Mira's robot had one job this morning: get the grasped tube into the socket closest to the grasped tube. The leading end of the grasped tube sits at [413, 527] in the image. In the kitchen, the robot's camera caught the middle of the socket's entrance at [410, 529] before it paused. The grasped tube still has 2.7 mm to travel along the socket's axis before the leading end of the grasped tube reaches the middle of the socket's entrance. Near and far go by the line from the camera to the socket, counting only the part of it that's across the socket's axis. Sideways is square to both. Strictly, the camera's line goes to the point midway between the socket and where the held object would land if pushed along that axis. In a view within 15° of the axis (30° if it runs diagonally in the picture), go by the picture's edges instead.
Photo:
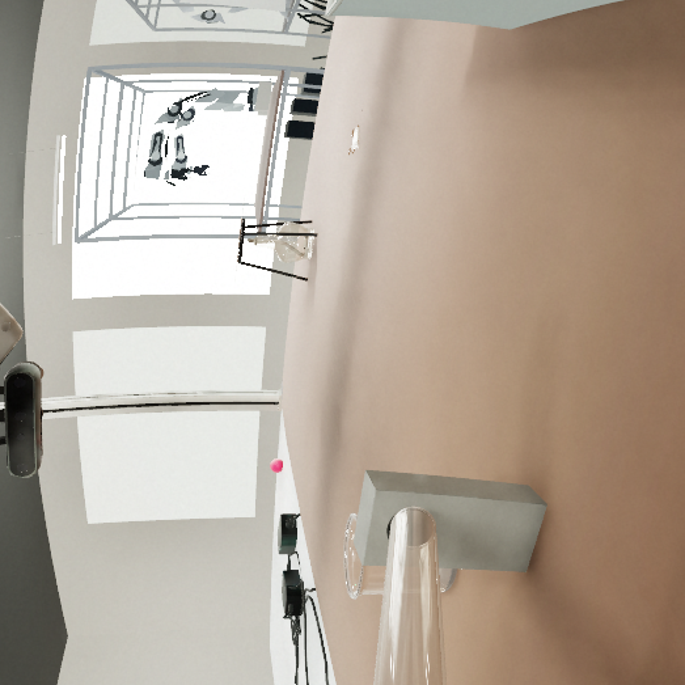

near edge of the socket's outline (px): [399, 510]
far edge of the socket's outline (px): [420, 546]
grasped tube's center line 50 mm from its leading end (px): [412, 581]
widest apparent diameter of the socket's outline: 48 px
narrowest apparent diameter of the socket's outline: 41 px
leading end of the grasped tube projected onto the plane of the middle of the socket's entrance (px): [411, 524]
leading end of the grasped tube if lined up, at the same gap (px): [411, 532]
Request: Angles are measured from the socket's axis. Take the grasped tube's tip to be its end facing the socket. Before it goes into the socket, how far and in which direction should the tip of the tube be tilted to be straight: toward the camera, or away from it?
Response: 13° toward the camera
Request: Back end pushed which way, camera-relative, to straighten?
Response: Away from the camera.
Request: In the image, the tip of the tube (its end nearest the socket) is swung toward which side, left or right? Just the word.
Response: right
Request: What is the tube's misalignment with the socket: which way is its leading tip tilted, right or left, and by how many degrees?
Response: Right, 10 degrees
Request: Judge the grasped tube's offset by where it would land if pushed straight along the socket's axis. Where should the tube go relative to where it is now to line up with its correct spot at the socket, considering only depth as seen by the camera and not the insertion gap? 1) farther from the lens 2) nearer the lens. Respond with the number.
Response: 1
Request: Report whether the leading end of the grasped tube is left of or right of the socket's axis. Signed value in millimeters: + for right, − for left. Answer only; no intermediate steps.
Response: 1
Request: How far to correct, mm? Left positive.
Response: 1 mm
